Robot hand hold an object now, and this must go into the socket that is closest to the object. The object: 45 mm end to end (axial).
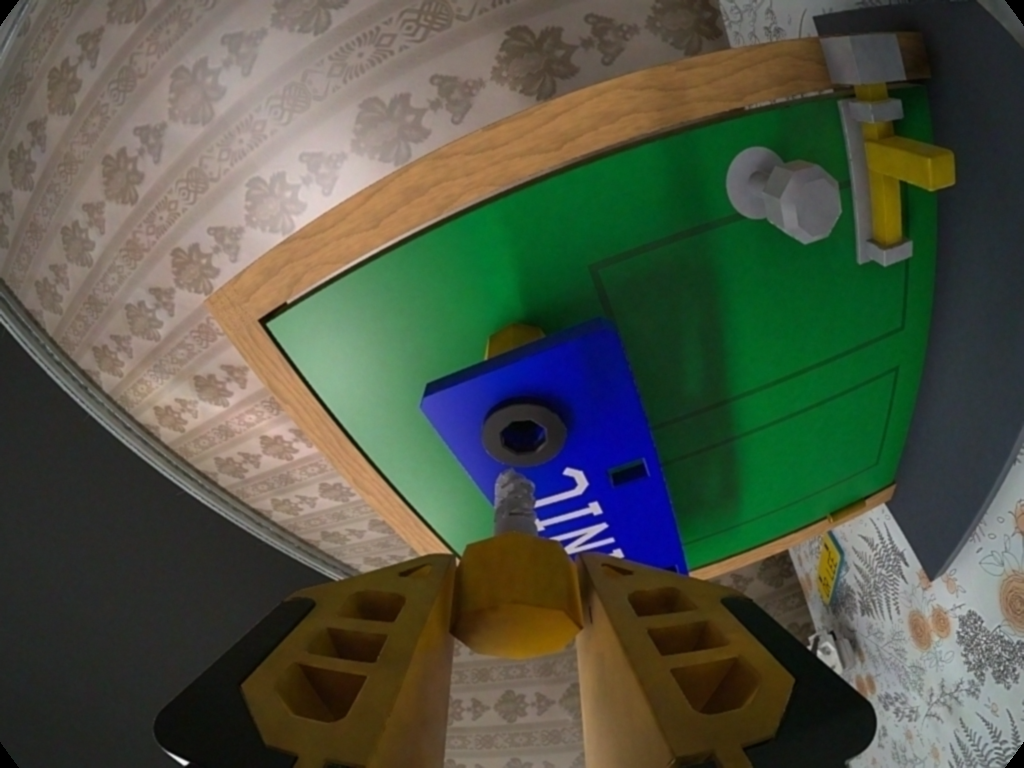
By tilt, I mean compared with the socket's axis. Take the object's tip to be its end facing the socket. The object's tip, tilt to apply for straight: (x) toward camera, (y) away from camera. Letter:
x
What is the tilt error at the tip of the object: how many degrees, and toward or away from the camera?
5.3° away from the camera
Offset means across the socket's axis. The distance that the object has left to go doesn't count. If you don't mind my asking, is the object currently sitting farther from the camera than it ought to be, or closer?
farther
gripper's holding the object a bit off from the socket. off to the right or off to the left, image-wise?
to the left
